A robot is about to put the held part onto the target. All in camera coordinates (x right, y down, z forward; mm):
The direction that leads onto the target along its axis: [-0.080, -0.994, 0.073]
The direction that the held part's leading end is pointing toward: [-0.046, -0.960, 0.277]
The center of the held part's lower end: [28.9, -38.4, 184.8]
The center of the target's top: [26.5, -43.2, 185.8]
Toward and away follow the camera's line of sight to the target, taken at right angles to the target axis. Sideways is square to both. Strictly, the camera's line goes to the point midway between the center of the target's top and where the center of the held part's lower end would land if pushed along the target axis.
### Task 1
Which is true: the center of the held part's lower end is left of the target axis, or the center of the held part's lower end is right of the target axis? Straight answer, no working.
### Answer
Right
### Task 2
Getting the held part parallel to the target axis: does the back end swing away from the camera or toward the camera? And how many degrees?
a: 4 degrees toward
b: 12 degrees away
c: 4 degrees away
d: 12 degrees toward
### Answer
b
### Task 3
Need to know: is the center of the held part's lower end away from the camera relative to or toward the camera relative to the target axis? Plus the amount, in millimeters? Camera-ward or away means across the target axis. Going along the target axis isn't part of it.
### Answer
0.3 mm toward
